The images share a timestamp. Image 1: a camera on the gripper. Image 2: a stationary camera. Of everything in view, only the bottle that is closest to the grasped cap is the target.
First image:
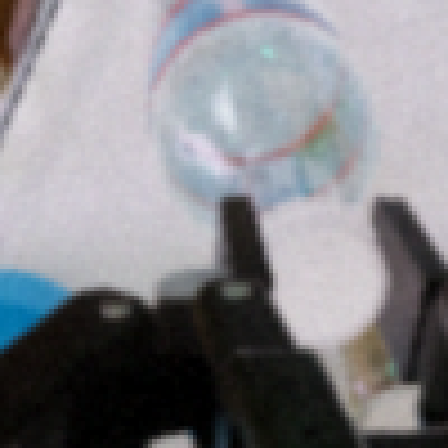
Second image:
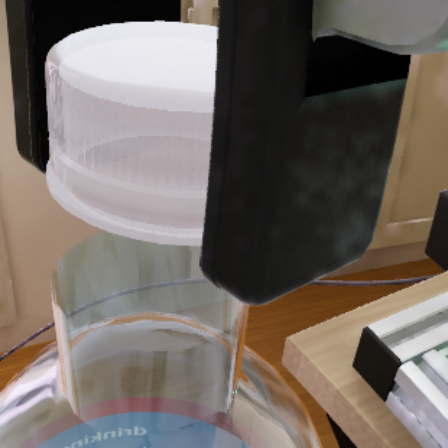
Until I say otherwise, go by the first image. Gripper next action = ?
Swing the grasped cap's tail end 5.8 degrees away from the camera, pivoting on its leading end. Move the grasped cap 2 mm left and 3 mm away from the camera. Then push it straight on.
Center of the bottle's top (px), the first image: (294, 236)
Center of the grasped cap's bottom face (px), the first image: (309, 257)
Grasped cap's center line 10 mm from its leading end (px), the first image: (317, 282)
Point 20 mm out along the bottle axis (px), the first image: (309, 289)
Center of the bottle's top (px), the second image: (149, 280)
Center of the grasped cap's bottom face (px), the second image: (174, 178)
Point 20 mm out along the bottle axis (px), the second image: (144, 135)
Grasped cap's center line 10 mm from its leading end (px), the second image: (176, 95)
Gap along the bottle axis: 14 mm
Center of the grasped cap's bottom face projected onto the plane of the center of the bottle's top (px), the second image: (174, 271)
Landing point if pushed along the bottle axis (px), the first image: (299, 222)

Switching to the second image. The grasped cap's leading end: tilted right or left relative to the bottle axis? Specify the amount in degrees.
3.0 degrees left

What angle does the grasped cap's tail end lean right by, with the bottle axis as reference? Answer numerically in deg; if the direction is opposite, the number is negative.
+3.0
